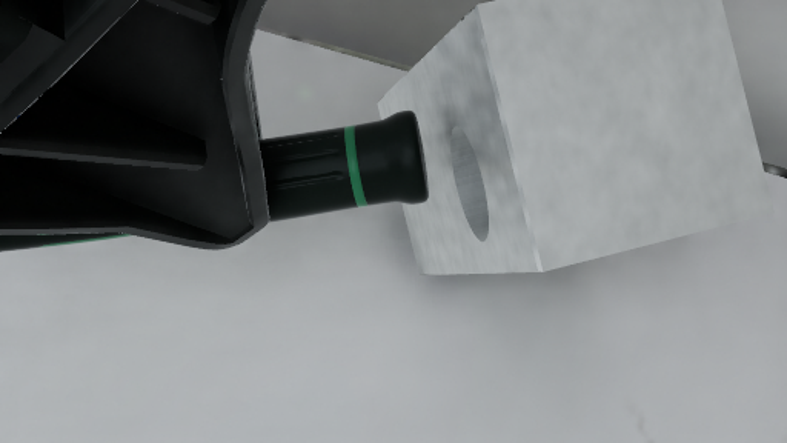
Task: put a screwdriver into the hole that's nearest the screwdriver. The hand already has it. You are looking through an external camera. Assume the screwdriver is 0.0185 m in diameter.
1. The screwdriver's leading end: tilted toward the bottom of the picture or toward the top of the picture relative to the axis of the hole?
Down
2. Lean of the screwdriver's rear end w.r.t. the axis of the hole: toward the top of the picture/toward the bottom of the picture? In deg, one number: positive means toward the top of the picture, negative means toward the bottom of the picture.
4
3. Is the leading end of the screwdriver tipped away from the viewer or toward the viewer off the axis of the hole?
Toward
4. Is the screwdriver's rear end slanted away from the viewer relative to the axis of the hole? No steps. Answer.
Yes
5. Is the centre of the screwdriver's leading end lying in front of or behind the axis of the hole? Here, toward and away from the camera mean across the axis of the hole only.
Behind
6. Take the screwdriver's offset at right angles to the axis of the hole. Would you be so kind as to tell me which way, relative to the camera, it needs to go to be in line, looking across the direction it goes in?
Toward the camera
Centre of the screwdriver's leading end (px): (424, 155)
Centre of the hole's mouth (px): (469, 184)
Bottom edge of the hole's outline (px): (482, 241)
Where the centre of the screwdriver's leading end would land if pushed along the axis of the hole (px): (451, 149)
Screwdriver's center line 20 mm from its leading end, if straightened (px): (325, 178)
